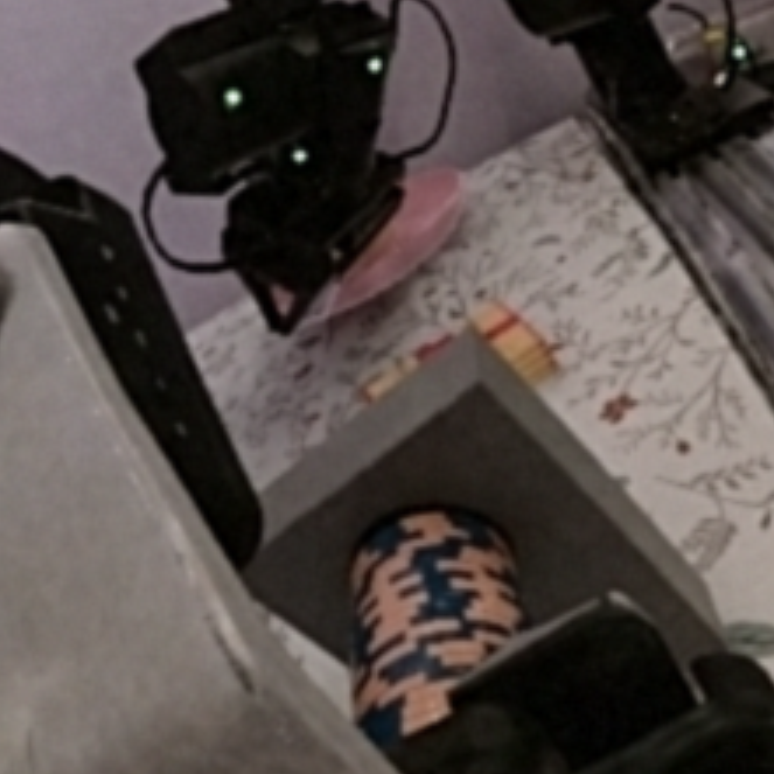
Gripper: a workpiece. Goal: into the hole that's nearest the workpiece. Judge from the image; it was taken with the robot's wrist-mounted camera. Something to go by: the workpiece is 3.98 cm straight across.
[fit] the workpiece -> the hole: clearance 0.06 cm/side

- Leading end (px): (433, 586)
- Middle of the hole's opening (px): (434, 570)
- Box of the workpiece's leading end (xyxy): [350, 513, 516, 652]
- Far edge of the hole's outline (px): (435, 629)
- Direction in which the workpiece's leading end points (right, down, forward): [-0.06, -0.44, 0.90]
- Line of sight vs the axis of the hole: 41.4 degrees
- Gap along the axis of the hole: 0.0060 m
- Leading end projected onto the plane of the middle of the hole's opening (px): (433, 569)
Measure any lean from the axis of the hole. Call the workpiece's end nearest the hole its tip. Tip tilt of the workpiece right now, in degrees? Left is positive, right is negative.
+4.3°
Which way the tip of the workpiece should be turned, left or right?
It should be turned to the right.
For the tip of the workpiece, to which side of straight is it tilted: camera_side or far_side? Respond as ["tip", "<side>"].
["tip", "far_side"]
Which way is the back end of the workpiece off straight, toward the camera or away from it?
Toward the camera, by 9.0°.
